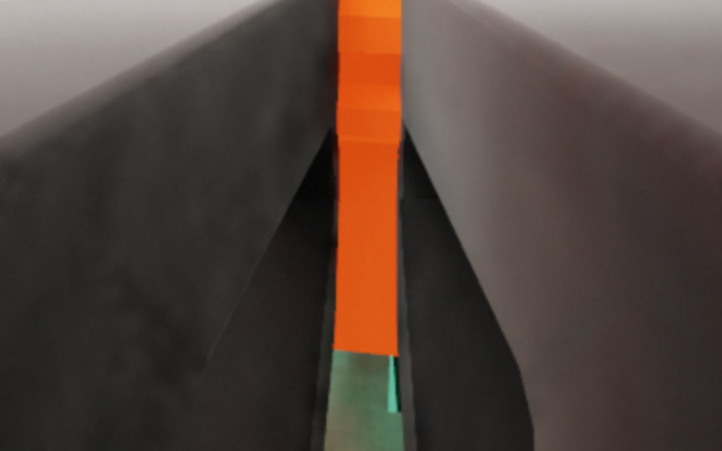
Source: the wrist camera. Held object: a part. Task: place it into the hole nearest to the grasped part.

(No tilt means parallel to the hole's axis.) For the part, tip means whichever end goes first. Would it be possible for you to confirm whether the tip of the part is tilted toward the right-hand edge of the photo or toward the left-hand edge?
It is tilted toward the left-hand edge.
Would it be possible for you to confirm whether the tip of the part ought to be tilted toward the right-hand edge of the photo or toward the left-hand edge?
It ought to be tilted toward the right-hand edge.
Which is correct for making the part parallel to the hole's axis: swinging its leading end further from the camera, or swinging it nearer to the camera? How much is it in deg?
1° nearer
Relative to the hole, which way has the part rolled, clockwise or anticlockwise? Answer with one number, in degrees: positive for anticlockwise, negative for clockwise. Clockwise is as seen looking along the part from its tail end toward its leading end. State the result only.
-6
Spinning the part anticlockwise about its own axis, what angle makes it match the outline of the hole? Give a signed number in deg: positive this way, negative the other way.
6
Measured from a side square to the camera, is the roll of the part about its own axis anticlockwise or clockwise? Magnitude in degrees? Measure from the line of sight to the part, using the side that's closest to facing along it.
7° clockwise
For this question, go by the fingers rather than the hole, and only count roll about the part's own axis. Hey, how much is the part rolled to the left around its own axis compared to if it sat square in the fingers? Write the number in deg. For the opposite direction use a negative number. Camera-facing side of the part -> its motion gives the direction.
7
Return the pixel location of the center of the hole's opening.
[445, 364]
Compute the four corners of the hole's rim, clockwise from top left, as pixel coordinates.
[390, 322], [496, 320], [506, 411], [388, 412]
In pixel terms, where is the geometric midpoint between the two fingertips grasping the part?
[370, 40]
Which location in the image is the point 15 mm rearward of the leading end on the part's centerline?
[371, 171]
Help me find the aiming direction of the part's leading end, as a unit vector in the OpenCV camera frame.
[0.04, 0.90, 0.43]
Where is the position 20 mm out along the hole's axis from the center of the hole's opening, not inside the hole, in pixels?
[433, 125]
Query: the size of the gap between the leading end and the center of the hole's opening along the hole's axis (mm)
1.9
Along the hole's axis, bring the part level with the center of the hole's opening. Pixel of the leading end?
[370, 367]
